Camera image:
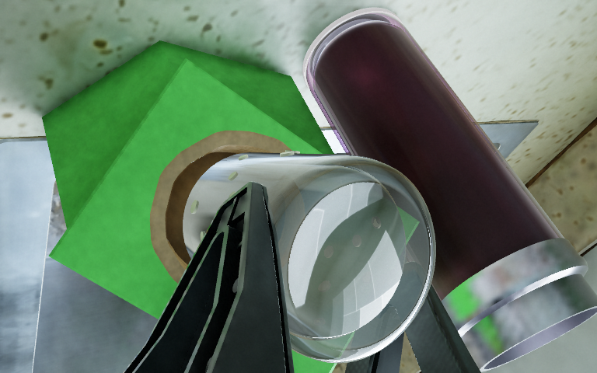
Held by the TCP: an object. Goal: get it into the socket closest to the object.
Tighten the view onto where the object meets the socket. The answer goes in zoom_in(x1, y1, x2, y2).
zoom_in(80, 23, 430, 373)
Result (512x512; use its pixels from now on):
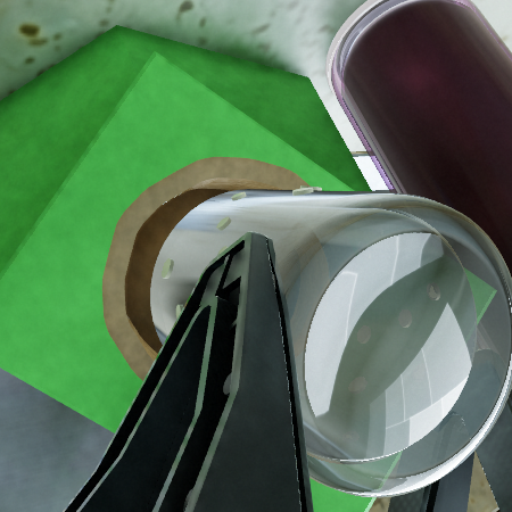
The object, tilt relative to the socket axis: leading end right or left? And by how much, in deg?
13° left
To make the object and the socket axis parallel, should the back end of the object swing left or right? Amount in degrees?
13° left
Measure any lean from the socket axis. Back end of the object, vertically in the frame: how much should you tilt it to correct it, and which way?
6°, up
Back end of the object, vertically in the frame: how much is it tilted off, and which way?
6°, down
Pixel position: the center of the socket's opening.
[234, 285]
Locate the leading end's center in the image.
[245, 288]
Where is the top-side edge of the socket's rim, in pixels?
[234, 176]
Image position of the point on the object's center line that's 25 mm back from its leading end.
[297, 308]
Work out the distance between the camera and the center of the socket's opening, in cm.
19.1 cm
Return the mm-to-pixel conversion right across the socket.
4.3
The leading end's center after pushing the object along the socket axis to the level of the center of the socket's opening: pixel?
[234, 285]
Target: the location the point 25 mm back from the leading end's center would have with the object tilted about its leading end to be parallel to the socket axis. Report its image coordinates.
[269, 296]
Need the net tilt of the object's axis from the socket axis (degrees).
14
